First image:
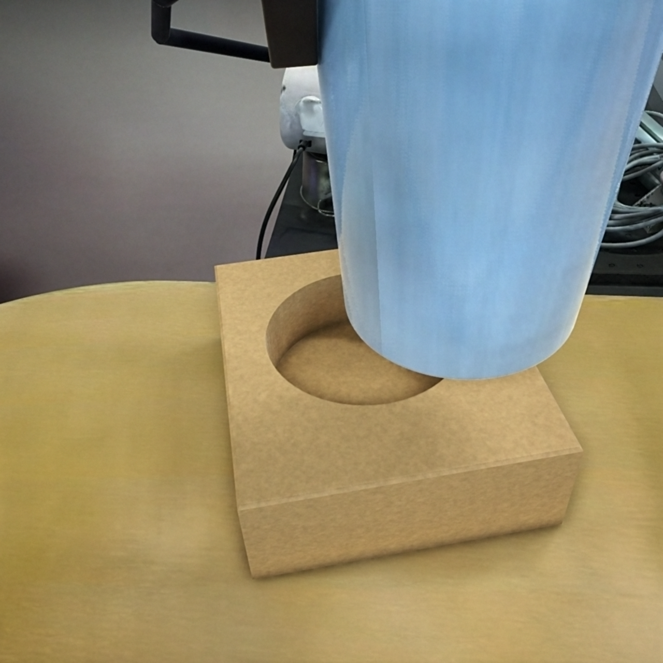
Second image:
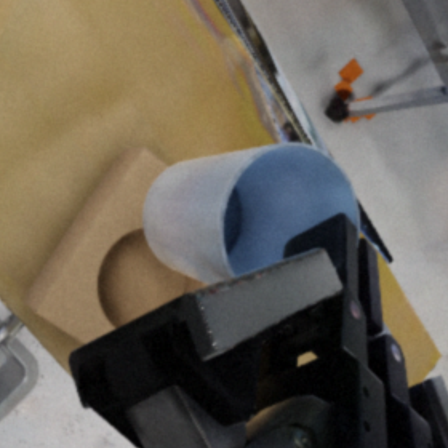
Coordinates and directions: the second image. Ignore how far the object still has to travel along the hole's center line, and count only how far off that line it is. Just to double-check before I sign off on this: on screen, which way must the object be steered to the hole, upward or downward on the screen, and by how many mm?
Downward, 29.3 mm

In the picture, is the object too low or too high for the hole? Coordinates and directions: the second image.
It's too high in the picture.
